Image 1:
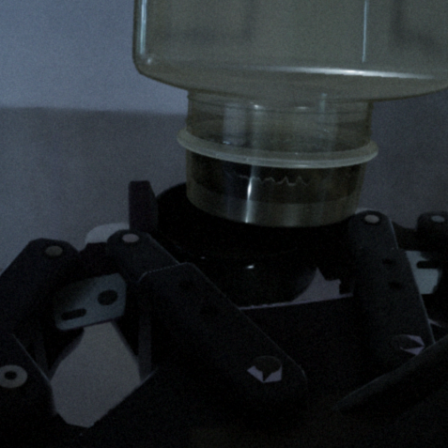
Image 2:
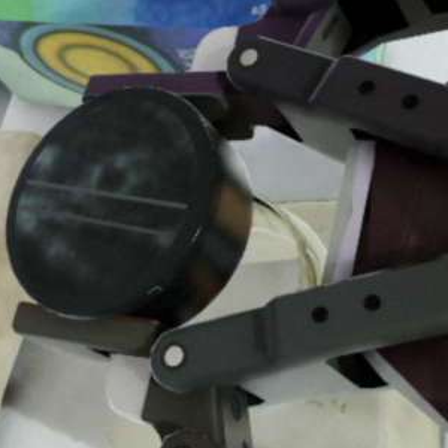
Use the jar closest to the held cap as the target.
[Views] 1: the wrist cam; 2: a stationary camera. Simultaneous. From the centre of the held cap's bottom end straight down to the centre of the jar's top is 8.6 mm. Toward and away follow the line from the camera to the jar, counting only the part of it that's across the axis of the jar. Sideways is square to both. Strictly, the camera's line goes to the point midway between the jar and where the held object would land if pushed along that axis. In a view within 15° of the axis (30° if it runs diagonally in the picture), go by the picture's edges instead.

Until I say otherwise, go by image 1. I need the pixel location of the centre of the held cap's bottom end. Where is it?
(236, 211)
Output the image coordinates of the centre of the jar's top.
(272, 197)
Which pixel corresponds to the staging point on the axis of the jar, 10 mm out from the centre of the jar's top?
(268, 230)
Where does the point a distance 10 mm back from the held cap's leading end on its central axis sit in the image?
(233, 239)
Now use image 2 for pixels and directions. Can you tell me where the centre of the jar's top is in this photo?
(201, 276)
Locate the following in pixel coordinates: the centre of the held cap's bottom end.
(146, 228)
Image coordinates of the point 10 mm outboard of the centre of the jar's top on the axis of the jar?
(186, 259)
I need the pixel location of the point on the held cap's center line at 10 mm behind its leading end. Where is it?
(124, 211)
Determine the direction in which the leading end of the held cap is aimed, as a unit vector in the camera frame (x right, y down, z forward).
[0.54, 0.39, 0.75]
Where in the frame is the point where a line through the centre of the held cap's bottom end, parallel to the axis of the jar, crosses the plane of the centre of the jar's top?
(160, 242)
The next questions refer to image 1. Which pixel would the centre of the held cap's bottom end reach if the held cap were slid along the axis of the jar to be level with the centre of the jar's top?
(238, 184)
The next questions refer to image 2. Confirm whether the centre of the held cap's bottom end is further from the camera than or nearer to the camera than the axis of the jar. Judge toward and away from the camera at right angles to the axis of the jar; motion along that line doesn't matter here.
Further
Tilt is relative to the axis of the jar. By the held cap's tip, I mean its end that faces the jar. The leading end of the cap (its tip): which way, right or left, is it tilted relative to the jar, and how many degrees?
Right, 7.1°
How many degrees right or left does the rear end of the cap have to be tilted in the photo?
7.1° right.
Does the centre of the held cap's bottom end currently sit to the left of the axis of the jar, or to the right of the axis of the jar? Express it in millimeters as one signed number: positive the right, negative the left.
-2.0
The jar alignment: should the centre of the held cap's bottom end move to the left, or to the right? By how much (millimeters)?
2.0 mm right
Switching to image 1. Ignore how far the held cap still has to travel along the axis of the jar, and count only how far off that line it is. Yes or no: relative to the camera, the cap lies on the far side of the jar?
Yes
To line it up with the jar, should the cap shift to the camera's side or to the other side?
the camera's side
